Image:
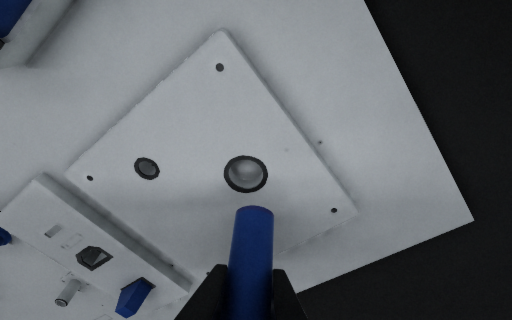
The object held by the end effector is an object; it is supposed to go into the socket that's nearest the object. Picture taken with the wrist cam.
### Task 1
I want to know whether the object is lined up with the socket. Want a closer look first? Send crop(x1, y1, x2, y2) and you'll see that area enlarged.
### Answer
crop(130, 80, 370, 320)
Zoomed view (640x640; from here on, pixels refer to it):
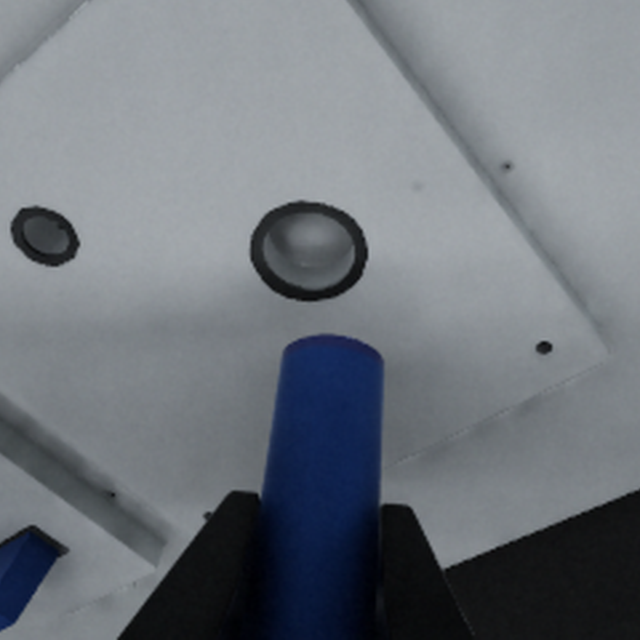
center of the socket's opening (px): (308, 252)
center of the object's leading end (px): (333, 359)
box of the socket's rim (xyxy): [262, 212, 355, 290]
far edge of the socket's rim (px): (304, 290)
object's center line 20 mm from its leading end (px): (321, 489)
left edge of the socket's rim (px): (262, 247)
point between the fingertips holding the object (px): (328, 510)
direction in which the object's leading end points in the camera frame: [0.08, -0.75, 0.66]
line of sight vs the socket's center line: 33 degrees
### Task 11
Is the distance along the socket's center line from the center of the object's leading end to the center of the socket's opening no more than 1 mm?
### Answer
no
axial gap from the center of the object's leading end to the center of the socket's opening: 0.025 m
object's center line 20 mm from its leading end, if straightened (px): (324, 463)
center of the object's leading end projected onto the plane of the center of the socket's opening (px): (340, 268)
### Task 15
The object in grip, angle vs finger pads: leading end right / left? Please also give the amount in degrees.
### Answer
0 degrees
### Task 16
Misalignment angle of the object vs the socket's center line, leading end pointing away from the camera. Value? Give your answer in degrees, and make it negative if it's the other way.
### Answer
-19
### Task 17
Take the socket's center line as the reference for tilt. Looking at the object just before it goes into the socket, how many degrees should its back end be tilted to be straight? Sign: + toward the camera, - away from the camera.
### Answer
+19°
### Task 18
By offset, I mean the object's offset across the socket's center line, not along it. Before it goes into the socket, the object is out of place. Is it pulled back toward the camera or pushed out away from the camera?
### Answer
Pushed out
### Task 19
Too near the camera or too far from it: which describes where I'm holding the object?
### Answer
Too far from it.
